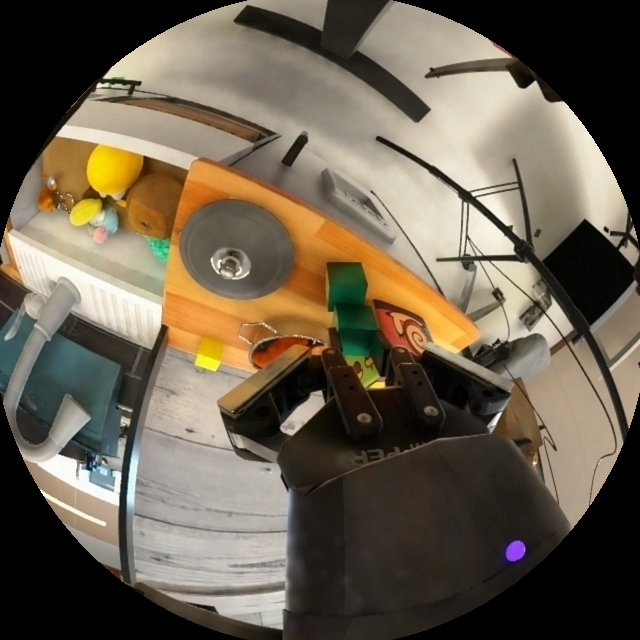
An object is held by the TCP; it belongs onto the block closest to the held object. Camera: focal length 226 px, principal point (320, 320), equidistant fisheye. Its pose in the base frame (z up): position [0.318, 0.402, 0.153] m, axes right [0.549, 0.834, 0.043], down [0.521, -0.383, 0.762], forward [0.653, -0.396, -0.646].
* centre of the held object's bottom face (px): (349, 317)
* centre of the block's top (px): (347, 299)
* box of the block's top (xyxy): [327, 284, 368, 312]
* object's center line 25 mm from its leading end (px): (354, 339)
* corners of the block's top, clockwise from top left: (328, 284), (368, 284), (362, 311), (327, 312)
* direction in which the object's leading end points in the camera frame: [-0.03, -0.65, 0.76]

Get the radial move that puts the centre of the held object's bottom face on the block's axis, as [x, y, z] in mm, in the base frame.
[-17.5, 7.1, 0.0]

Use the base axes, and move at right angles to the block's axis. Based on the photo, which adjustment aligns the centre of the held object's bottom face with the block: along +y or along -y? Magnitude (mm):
+y, 7.1 mm

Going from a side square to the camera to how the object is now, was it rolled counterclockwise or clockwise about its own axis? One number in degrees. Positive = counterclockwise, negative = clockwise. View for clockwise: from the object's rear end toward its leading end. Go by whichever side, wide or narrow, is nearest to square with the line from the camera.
-20

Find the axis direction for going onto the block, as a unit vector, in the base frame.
[0.00, 0.00, -1.00]

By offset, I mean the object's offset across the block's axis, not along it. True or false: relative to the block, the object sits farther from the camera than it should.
True

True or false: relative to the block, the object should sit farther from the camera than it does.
False

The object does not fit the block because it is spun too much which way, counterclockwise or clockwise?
clockwise

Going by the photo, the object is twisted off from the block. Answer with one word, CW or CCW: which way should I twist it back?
CCW

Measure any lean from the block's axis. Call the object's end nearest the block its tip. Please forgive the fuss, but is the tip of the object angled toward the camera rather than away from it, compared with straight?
No

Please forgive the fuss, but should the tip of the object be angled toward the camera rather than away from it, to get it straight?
Yes

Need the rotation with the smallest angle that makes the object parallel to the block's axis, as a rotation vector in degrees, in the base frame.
[4, 8, 0]
